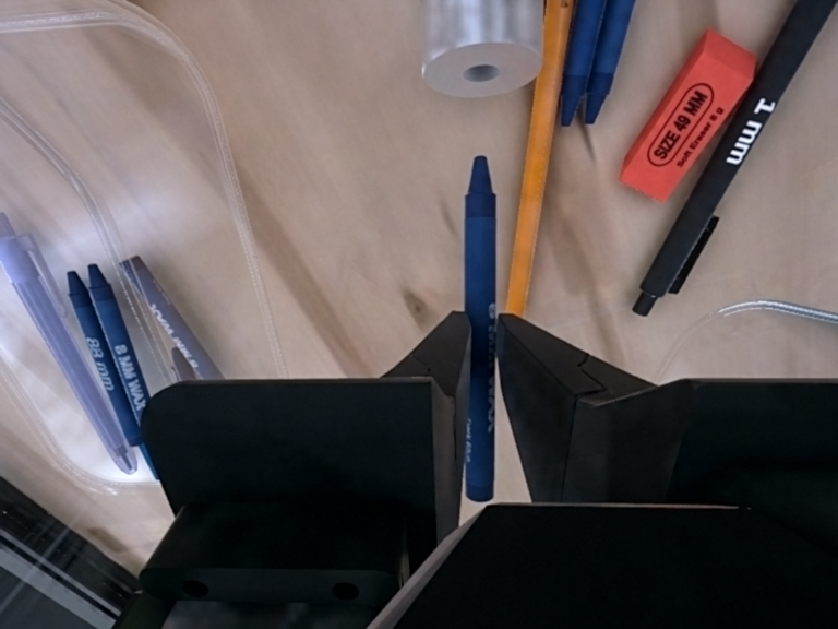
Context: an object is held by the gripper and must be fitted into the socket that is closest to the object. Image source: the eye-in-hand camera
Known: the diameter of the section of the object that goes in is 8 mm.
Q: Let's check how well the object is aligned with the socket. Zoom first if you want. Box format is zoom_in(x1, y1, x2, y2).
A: zoom_in(360, 0, 650, 290)
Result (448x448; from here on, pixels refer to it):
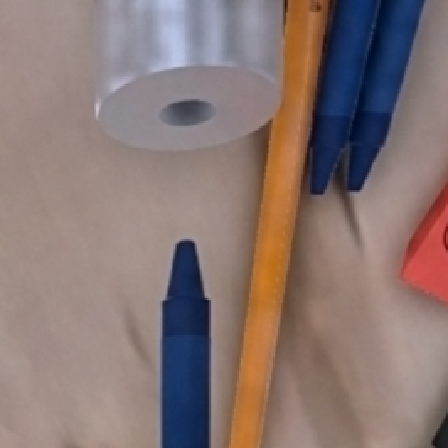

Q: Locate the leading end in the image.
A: (185, 241)

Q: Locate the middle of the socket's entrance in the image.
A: (187, 113)

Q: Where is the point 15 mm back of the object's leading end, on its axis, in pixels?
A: (185, 337)

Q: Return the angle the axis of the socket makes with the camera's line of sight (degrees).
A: 67°

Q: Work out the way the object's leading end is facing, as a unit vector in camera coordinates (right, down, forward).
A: [-0.02, -0.99, -0.13]

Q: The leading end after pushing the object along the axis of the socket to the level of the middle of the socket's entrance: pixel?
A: (184, 109)

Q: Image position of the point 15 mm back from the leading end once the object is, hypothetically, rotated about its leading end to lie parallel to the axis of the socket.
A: (186, 337)

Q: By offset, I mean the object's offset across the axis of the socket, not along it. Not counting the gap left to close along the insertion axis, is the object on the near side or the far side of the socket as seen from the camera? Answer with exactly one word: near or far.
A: near

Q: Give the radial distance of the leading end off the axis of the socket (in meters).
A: 0.0016 m
